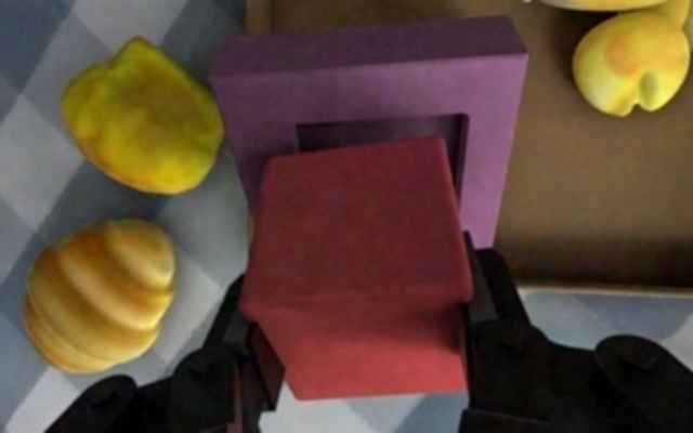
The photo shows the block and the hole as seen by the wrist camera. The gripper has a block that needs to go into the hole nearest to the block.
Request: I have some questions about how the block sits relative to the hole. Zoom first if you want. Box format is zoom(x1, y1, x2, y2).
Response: zoom(250, 60, 590, 400)
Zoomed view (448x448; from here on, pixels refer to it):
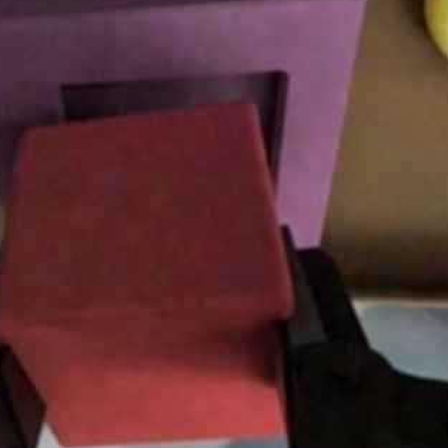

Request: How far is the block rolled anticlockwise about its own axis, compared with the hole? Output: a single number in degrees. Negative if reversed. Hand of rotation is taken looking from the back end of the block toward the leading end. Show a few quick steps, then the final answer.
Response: Across its leading end, its midline runs from [50, 204] to [256, 179]
Matched to the hole, that would run from [48, 198] to [256, 186]
So it's rolled about 5° anticlockwise
So: 5

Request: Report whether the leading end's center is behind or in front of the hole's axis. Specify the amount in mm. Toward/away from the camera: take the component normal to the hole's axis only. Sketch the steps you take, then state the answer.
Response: Leading end at [151, 192], hole at [172, 168]
Gap along the axis ≈ 5.9 mm
Pushed straight in, it lands at [150, 175]
Its miss has a component of 6.6 px away from the viewer
Scale that way ≈ 3.06 px/mm
Offset = 6.6 / 3.06 = 2.2 mm
So: Behind, 2.2 mm

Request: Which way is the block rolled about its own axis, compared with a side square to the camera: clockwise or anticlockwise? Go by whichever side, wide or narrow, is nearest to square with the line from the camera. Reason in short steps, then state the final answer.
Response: Across its leading end, its midline runs from [50, 204] to [256, 179]
Square to the camera, that would run from [47, 195] to [256, 189]
So it's rolled about 7° anticlockwise
So: Anticlockwise

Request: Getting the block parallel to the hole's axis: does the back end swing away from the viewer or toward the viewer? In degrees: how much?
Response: Toward, 2 degrees

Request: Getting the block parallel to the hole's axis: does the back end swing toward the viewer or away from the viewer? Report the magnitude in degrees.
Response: Toward, 2 degrees
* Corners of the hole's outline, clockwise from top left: [49, 85], [290, 69], [272, 234], [82, 244]
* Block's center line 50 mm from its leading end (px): [156, 386]
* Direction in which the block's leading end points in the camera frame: [0.01, -0.73, 0.68]
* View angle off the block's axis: 46 degrees
